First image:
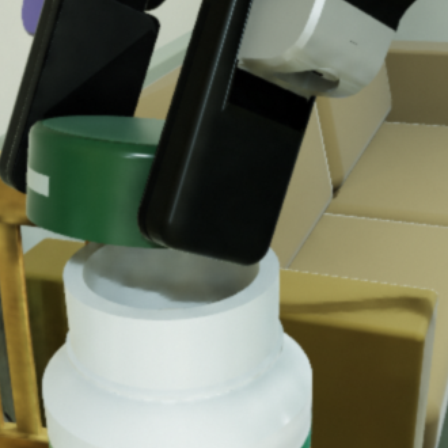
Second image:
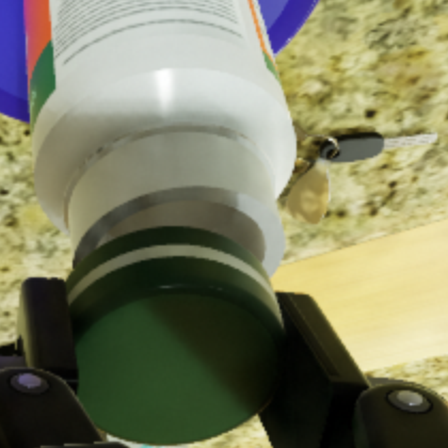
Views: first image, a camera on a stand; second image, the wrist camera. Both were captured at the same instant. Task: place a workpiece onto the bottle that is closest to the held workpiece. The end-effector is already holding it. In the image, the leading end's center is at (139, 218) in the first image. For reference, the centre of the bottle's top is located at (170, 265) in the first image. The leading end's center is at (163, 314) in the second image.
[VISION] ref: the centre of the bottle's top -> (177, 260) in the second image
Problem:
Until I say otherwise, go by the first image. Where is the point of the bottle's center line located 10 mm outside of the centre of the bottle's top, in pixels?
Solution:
(167, 213)
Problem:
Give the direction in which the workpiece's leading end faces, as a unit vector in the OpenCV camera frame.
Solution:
[-0.08, 0.96, 0.28]
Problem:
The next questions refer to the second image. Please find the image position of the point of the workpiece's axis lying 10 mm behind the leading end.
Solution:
(168, 352)
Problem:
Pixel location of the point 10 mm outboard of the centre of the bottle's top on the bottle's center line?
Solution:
(184, 304)
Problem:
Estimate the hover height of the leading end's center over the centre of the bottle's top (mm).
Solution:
9.3
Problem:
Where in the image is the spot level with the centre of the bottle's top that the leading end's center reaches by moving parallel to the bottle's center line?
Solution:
(157, 273)
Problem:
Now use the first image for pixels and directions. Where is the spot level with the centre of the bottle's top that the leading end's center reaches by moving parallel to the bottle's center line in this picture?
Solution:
(142, 267)
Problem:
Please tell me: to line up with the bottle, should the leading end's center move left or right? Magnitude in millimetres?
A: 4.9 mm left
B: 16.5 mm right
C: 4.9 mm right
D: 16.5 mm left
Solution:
C
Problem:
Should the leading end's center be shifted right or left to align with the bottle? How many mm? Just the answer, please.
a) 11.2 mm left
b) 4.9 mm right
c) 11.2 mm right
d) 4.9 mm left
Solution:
b
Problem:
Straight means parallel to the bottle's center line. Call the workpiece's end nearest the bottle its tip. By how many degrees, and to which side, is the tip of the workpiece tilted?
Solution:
8° to the left
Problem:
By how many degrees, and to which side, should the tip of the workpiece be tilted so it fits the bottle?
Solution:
8° to the right
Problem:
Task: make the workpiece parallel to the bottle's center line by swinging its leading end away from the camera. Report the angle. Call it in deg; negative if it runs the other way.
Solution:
10
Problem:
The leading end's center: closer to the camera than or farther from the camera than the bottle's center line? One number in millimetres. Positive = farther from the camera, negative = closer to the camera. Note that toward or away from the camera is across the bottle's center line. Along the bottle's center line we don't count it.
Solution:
0.1
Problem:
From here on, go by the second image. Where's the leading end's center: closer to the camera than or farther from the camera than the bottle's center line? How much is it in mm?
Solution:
2.9 mm farther
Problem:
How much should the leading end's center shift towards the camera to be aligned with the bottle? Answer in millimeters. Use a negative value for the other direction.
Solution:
2.9
